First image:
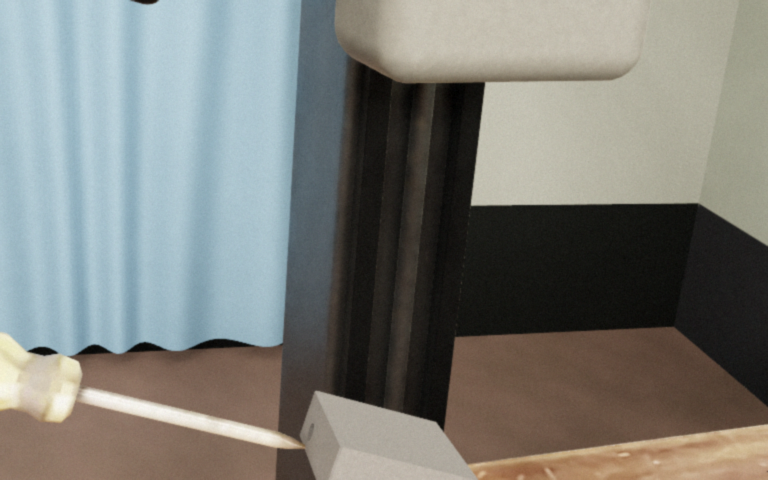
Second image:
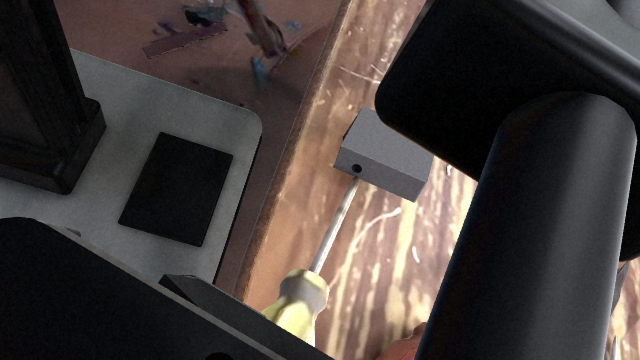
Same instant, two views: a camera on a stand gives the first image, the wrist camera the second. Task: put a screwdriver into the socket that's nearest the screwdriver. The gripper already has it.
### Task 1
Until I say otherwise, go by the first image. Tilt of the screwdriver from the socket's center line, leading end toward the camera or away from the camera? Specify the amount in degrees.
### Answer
0°
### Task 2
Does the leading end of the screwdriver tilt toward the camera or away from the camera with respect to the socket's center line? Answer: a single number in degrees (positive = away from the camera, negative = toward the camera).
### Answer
0
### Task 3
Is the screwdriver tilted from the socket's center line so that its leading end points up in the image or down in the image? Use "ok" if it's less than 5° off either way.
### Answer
ok
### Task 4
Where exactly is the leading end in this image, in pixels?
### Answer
[304, 446]
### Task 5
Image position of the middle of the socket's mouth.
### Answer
[310, 432]
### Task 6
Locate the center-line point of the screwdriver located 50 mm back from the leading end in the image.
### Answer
[143, 408]
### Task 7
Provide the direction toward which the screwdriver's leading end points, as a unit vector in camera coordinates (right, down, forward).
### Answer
[0.93, 0.27, 0.26]
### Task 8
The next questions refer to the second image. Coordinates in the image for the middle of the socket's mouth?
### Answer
[356, 168]
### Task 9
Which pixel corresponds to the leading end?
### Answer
[357, 176]
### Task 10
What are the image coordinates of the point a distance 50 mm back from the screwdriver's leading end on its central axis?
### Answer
[325, 245]
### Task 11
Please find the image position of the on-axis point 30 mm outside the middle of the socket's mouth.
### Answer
[338, 205]
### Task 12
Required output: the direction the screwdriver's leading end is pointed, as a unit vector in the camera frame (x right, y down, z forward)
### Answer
[0.35, -0.61, 0.72]
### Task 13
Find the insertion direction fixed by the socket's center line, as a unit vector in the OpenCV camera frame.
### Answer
[0.34, -0.60, 0.72]
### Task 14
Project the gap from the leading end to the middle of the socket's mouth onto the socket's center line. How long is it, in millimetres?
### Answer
0.8 mm
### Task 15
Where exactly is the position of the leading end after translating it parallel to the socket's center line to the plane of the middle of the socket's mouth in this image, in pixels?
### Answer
[358, 175]
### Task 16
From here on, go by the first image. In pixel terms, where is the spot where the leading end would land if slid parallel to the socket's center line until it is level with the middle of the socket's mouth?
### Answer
[307, 447]
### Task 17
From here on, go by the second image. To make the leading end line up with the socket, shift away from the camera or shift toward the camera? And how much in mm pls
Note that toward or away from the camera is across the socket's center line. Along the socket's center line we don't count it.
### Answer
toward, 4.1 mm
